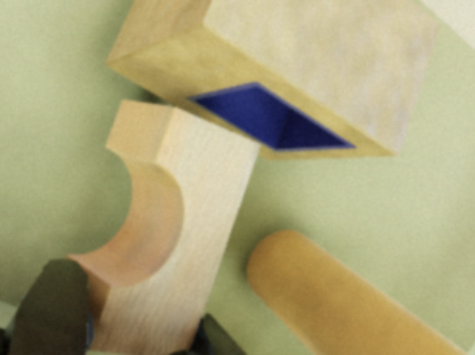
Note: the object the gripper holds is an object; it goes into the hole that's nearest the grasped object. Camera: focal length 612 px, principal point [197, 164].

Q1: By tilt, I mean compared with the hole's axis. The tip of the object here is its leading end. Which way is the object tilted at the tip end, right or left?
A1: Left
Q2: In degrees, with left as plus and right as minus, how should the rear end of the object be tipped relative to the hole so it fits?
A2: +3°
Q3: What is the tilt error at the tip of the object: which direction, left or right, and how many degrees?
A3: Left, 3°
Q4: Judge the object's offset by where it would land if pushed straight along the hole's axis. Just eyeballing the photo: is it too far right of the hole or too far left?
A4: It's too far left.
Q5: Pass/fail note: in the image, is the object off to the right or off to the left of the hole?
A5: Off to the left
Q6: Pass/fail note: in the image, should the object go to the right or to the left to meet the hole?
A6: To the right
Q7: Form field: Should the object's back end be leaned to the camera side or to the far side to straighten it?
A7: The back end should be leaned 11° to the camera side.
